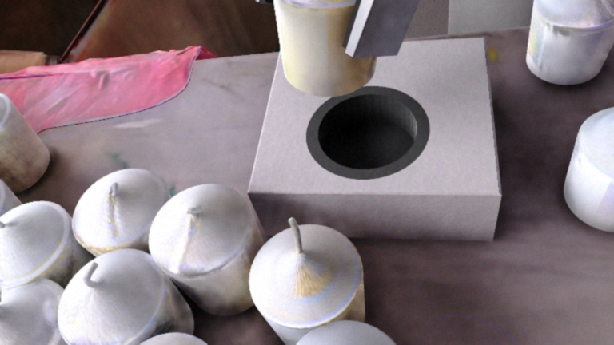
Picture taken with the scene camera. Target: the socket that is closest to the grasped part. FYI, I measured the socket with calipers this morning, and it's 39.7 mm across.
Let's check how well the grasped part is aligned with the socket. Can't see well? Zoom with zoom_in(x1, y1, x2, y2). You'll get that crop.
zoom_in(220, 0, 480, 260)
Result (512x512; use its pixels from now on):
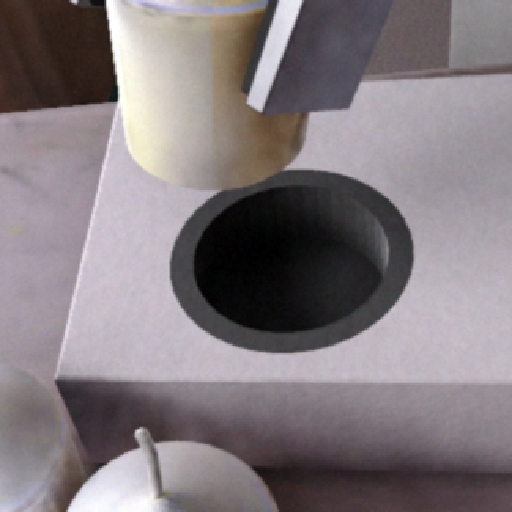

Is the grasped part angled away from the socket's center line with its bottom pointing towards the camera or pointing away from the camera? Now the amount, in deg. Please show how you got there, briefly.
If it were straight, the grasped part would be seen about 48° from end-on
It's seen about 53° from end-on
Its rear end leans 53 - 48 = 5° away from the camera, so its bottom points towards the camera
Final answer: 5 degrees towards

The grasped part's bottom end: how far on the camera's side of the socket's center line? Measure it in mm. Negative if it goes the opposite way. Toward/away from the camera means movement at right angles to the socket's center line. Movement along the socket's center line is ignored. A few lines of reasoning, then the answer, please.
Bottom at (215, 140), socket at (289, 255)
Gap along the axis ≈ 26.6 mm
Pushed straight in, it lands at (232, 233)
Its miss has a component of 30.5 px away from the camera
Scale that way ≈ 3.56 px/mm
Offset = 30.5 / 3.56 = 8.6 mm
Final answer: -8.6

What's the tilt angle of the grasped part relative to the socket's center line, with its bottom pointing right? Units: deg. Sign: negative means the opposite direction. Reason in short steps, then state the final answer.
Bottom at (215, 140)
20 mm back along its center line: (213, 48)
If it were straight, that would be at (200, 56)
The difference has a component of 14.0 px right
At about 5.66 px/mm, that's 14.0 / 5.66 = 2.5 mm
Its rear end leans asin(2.5 / 20) = 7° that way, so its bottom points left
Final answer: -7

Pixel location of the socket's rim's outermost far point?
(277, 187)

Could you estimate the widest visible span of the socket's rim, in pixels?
195

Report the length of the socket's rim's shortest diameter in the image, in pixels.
145

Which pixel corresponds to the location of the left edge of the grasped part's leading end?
(129, 146)

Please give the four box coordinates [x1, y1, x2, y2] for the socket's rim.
[193, 185, 388, 332]

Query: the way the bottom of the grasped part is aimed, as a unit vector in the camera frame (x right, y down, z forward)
[0.05, 0.68, 0.73]

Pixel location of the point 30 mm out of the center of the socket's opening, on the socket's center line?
(275, 147)

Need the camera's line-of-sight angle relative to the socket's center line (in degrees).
41
